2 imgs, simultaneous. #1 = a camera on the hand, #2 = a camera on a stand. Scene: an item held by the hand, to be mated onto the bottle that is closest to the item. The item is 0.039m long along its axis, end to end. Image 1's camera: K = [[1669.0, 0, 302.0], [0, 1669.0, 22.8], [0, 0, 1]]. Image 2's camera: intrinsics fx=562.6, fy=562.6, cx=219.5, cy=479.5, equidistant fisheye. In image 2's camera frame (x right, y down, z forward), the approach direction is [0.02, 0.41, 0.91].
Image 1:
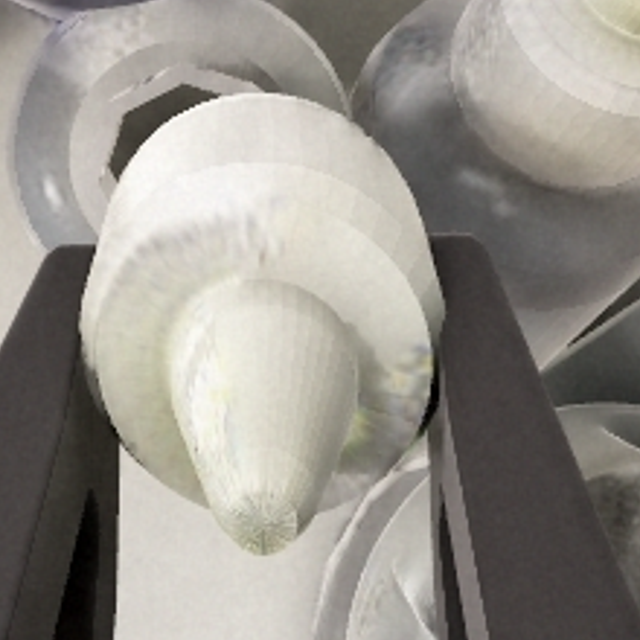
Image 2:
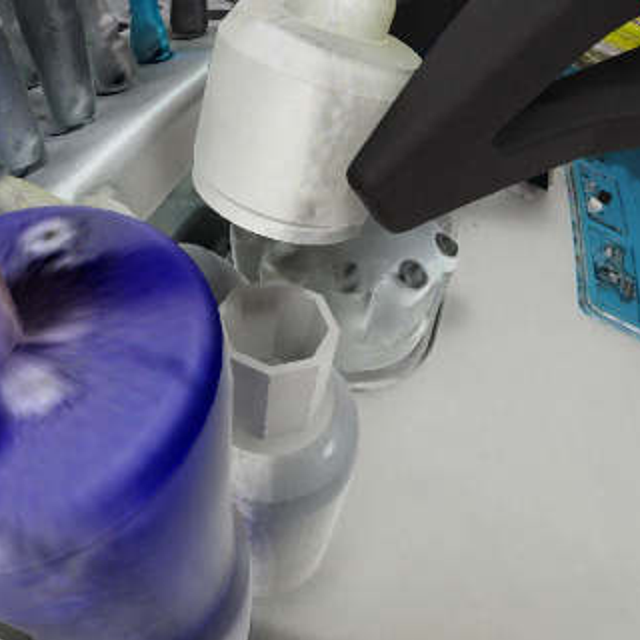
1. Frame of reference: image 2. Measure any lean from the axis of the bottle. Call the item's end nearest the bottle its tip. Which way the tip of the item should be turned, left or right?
It should be turned to the right.
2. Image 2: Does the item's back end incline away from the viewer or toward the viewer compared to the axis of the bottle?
away
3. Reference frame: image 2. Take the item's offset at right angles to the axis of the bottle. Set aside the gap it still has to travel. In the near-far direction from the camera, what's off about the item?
It's too far from the camera.
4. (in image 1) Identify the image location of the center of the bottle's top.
[190, 175]
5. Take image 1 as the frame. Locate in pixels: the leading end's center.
[263, 244]
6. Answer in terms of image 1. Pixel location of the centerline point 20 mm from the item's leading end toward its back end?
[256, 355]
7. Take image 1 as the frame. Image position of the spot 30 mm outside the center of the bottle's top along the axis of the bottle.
[192, 215]
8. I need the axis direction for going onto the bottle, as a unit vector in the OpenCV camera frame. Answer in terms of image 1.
[-0.07, 0.00, 1.00]
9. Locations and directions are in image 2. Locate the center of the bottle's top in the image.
[276, 323]
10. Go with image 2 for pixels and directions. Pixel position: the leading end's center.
[282, 187]
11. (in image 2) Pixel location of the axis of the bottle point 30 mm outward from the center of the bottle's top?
[293, 140]
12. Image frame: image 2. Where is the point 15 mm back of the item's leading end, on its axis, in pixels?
[318, 80]
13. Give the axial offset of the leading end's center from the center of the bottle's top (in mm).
19.3 mm
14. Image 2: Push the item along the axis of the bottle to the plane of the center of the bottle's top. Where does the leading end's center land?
[273, 292]
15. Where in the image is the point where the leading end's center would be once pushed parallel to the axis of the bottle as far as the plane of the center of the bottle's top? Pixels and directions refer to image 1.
[252, 215]
